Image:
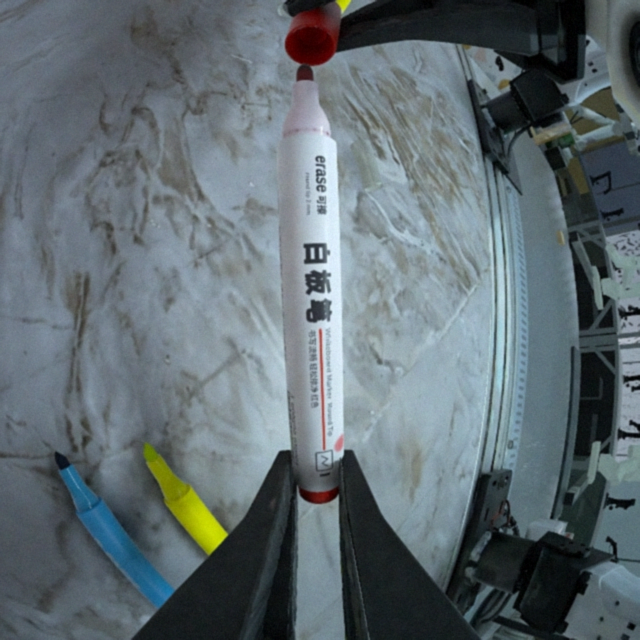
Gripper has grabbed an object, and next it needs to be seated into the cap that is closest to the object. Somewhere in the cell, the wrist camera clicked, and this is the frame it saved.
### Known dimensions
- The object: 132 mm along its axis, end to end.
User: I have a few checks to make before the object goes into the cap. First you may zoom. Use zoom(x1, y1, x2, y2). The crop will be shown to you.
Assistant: zoom(230, 0, 370, 140)
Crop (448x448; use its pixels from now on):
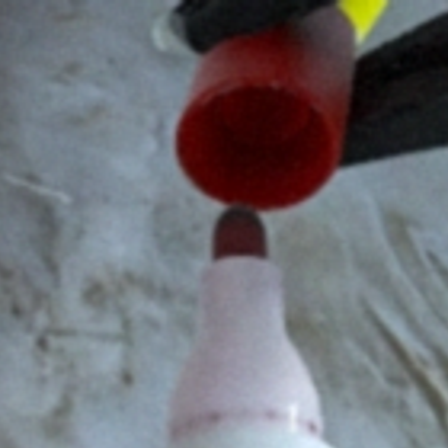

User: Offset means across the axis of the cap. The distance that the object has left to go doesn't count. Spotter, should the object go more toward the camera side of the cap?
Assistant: Yes

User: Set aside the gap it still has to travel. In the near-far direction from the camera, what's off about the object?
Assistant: It's too far from the camera.

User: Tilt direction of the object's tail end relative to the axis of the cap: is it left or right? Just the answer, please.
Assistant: right

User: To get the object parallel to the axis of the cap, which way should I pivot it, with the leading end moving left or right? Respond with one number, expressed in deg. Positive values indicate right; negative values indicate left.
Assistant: 10

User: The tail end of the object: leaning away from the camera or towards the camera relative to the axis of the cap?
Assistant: away

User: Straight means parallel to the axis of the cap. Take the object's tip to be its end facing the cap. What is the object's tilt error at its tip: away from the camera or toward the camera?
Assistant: The tip is off by 27° toward the camera.

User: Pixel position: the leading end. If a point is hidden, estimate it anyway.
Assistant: [238, 206]

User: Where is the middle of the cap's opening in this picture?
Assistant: [257, 146]

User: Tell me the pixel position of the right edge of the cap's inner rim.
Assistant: [328, 160]

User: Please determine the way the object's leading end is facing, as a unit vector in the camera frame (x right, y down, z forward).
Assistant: [-0.03, -0.98, -0.20]

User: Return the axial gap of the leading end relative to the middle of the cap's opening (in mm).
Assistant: 9.2 mm

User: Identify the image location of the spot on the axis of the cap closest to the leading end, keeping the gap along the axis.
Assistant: [248, 183]

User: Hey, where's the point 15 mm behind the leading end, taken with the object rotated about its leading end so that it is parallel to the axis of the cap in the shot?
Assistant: [221, 285]

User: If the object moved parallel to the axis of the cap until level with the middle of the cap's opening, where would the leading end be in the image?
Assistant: [247, 167]

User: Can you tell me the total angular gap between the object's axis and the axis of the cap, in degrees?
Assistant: 29°
